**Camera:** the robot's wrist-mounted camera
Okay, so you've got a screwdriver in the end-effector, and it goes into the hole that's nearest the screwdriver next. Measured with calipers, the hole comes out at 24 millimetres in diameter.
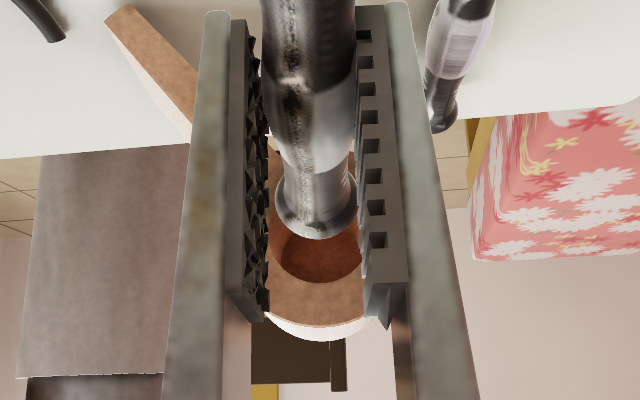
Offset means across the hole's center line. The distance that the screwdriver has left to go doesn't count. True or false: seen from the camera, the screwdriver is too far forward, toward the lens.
False
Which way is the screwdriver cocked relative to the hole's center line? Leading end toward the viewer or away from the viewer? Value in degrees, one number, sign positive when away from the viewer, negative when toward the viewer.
-4
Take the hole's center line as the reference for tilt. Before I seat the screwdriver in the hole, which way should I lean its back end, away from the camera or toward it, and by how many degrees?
Toward the camera, by 4 degrees.
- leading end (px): [317, 202]
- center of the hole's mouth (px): [319, 231]
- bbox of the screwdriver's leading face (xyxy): [277, 165, 358, 241]
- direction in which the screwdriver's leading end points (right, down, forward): [0.02, 0.36, 0.93]
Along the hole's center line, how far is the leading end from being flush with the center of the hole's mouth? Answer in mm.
Can't tell exactly when looking along the axis: roughly 0 to 5 mm. A look from the side would settle it.
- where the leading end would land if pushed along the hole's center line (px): [317, 203]
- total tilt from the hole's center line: 4°
